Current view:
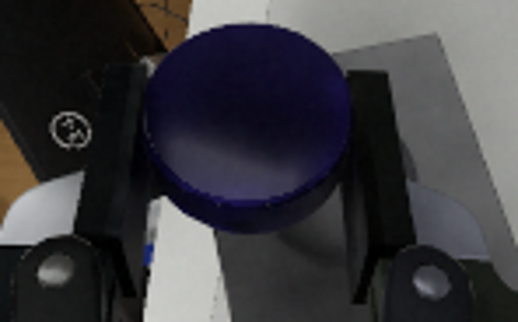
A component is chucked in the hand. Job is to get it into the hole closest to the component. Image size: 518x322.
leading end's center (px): (247, 140)
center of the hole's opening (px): (336, 179)
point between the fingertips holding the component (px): (247, 95)
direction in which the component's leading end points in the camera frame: [-0.01, 0.51, 0.86]
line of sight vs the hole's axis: 16°

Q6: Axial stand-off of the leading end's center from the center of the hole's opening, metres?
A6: Unclear at this size: about 0.0210 to 0.0380 m. A closer look would settle it.
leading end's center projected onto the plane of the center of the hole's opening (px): (243, 176)

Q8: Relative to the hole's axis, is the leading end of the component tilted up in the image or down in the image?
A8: down

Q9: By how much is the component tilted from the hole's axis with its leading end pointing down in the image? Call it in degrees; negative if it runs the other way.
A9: 9
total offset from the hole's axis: 0.0241 m
